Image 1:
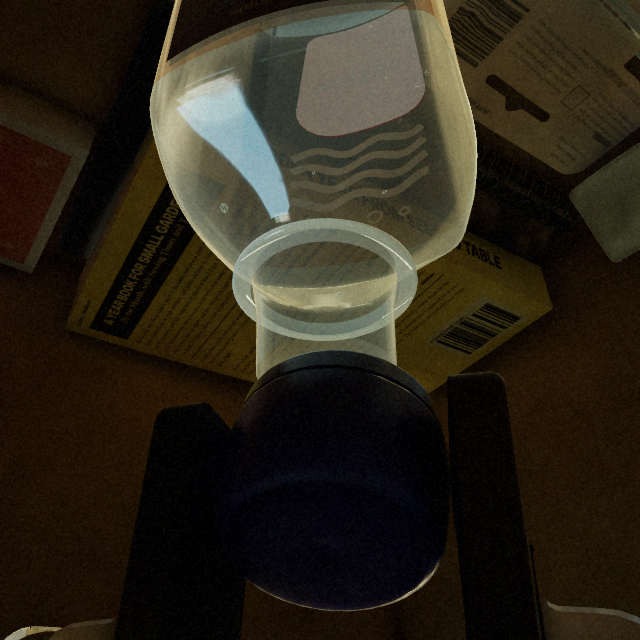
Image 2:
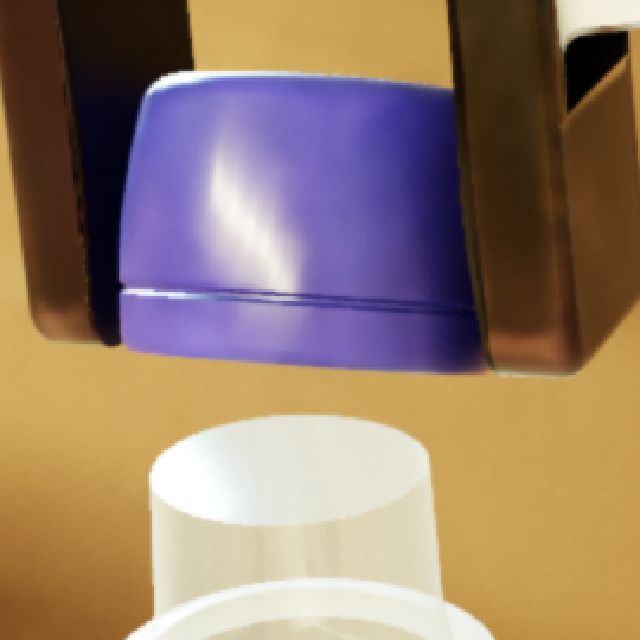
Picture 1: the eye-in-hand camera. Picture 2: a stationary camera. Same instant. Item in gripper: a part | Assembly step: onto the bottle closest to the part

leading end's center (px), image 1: (340, 425)
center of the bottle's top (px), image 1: (326, 375)
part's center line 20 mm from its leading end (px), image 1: (328, 536)
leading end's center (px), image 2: (306, 362)
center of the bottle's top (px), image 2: (289, 466)
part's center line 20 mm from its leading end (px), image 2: (323, 113)
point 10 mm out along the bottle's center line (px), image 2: (282, 351)
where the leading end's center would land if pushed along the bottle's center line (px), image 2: (313, 468)
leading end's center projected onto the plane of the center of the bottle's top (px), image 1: (338, 373)
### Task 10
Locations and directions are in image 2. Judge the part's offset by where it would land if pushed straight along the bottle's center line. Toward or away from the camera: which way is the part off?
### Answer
Toward the camera
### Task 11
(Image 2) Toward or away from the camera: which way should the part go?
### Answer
Away from the camera
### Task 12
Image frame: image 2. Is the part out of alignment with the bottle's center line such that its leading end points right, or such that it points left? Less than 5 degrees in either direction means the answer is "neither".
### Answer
left
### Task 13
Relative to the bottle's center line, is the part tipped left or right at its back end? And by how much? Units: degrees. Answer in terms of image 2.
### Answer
right, 8 degrees
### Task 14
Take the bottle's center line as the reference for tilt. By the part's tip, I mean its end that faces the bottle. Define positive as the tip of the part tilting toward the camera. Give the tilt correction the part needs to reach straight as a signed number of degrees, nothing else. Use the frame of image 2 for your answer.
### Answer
-20
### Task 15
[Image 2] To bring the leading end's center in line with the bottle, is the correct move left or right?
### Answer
left
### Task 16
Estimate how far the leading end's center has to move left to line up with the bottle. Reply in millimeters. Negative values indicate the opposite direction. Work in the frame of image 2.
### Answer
+1.9
